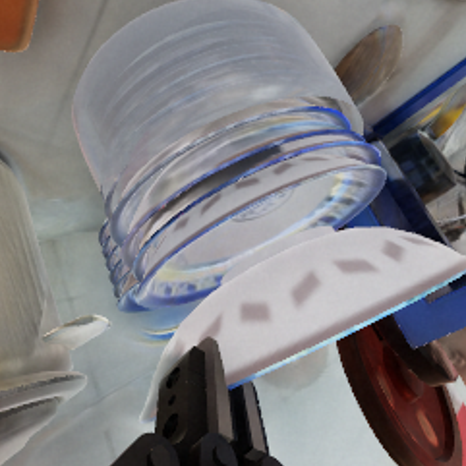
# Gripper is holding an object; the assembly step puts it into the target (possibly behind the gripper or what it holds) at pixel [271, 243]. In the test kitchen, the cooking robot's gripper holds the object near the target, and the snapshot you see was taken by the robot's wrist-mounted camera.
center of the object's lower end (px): (278, 256)
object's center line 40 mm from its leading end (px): (309, 322)
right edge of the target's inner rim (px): (379, 188)
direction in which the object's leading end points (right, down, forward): [-0.42, -0.85, 0.32]
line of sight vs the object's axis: 79 deg
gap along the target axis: 16 mm
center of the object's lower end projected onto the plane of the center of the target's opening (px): (266, 232)
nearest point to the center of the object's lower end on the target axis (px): (282, 264)
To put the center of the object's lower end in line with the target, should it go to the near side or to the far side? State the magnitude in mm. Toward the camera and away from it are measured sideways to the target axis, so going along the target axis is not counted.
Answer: Can't tell exactly from this view: probably between 16 mm to the far side and 41 mm to the far side. I'd look again from closer, or from another side.
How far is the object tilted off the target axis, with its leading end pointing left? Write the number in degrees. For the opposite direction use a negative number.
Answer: -1
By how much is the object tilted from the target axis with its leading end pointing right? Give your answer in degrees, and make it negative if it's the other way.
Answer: 1
